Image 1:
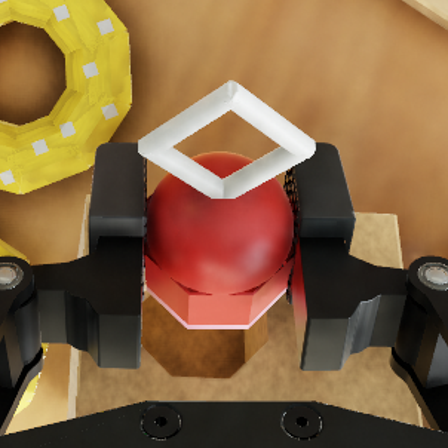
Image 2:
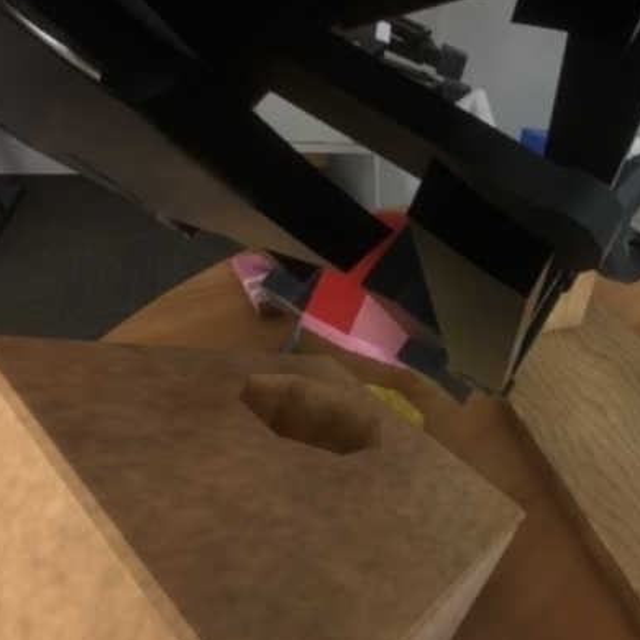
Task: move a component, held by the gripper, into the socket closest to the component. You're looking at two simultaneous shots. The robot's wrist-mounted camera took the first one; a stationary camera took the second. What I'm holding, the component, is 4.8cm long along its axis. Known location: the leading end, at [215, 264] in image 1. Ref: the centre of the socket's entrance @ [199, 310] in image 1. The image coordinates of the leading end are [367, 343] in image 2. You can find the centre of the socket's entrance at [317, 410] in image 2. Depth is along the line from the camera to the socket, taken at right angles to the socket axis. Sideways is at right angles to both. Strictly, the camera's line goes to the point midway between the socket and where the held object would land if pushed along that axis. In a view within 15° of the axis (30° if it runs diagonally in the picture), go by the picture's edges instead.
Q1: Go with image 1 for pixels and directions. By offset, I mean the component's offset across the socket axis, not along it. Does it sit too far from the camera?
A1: Yes.
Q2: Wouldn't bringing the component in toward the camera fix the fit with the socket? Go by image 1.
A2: Yes
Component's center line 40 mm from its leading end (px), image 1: [228, 125]
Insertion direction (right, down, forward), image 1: [-0.13, 0.53, 0.84]
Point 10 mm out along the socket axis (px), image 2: [345, 359]
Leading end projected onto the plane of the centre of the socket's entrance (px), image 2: [329, 410]
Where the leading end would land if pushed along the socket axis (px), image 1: [202, 297]
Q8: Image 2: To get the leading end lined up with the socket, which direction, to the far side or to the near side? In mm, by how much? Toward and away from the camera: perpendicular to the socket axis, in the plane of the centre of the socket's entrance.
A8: Near side, 1.6 mm
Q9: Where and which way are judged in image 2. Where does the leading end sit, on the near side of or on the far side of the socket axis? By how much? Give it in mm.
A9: Far side, 1.6 mm
